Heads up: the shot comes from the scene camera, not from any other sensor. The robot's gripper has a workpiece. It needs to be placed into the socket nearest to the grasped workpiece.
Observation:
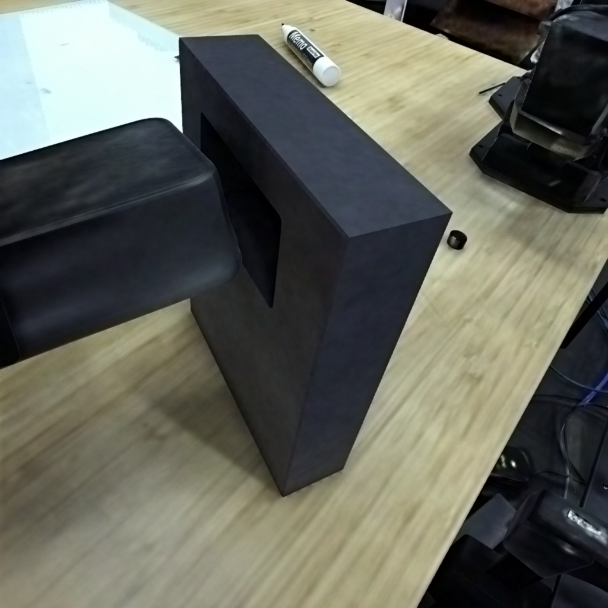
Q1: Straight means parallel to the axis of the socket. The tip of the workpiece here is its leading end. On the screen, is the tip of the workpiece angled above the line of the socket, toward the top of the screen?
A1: Yes
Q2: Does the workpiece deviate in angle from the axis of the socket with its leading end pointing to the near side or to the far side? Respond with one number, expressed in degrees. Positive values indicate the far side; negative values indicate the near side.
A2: -5.0
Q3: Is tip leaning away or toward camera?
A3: toward
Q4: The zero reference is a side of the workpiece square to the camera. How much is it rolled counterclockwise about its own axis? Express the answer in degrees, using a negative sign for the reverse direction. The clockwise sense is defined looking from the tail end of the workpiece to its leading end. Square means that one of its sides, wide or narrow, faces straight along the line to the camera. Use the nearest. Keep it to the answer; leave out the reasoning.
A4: -25.9
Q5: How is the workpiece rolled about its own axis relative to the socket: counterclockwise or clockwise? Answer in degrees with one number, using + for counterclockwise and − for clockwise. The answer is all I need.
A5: 11.8
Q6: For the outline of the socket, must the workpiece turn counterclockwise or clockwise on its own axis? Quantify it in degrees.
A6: Clockwise, 11.8°
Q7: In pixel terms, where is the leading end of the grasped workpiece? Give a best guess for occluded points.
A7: (207, 187)
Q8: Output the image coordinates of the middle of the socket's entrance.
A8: (234, 206)
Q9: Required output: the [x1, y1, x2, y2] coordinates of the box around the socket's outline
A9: [199, 108, 283, 311]
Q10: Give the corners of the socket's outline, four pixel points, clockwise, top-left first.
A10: (199, 108), (283, 221), (272, 311), (201, 196)
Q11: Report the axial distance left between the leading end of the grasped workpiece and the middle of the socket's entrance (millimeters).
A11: 6.4 mm
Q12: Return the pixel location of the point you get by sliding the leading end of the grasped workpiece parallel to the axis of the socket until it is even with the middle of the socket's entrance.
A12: (229, 183)
